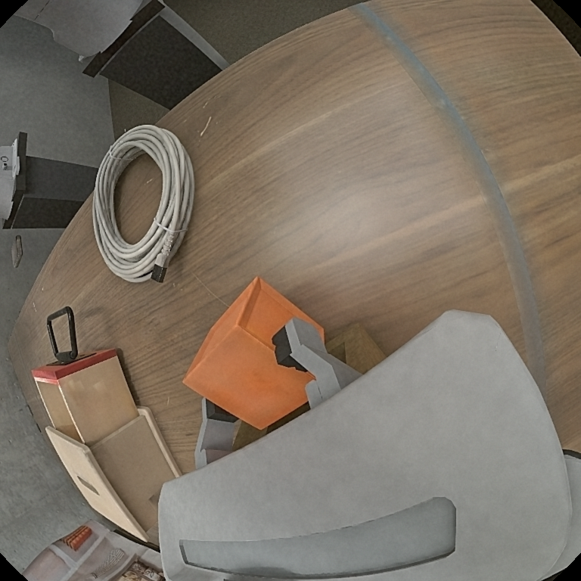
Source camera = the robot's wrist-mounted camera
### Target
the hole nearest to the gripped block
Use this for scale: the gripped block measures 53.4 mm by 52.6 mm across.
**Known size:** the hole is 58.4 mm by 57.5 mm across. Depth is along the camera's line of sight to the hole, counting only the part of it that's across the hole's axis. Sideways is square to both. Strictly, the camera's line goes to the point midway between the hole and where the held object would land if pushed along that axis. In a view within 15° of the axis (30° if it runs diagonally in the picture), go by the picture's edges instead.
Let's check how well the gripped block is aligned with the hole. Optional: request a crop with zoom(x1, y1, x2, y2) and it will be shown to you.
zoom(180, 290, 380, 490)
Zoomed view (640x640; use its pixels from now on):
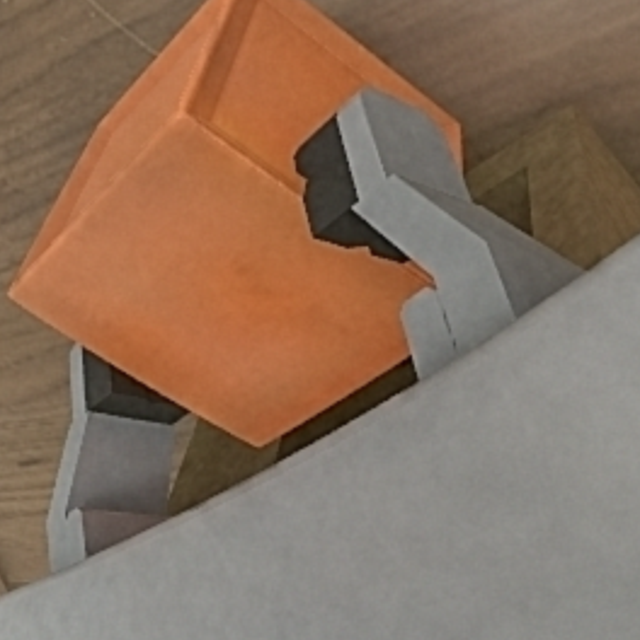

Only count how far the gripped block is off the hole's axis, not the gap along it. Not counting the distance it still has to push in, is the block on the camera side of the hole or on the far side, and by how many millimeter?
On the far side, 2.4 mm.
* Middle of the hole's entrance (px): (406, 322)
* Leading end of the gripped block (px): (365, 285)
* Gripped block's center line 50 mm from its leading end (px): (146, 132)
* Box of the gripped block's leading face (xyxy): [258, 123, 473, 451]
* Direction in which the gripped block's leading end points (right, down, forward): [0.75, 0.62, 0.24]
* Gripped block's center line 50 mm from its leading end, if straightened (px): (176, 97)
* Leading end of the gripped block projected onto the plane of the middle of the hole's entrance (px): (401, 319)
